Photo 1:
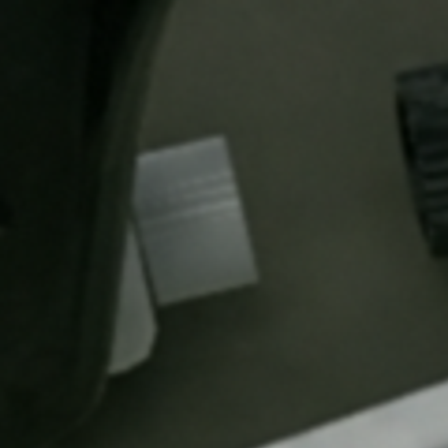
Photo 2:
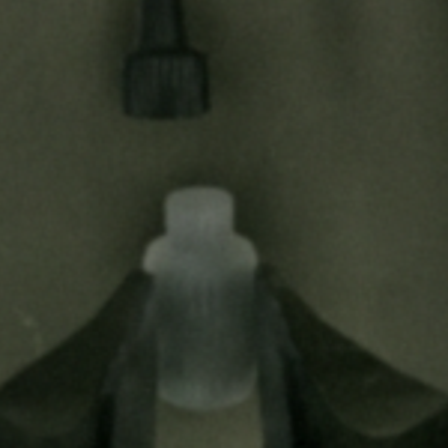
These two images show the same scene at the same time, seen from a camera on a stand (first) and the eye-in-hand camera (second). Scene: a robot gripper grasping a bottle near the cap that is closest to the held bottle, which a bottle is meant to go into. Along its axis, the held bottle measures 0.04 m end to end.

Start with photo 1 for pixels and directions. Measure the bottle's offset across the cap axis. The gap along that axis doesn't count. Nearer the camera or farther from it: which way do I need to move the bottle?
Farther from it.

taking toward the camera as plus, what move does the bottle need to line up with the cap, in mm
-7.8 mm

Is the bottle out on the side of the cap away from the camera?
No

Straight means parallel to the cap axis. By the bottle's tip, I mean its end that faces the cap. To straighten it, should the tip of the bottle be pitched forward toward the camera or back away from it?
The tip should be pitched back away from the camera.
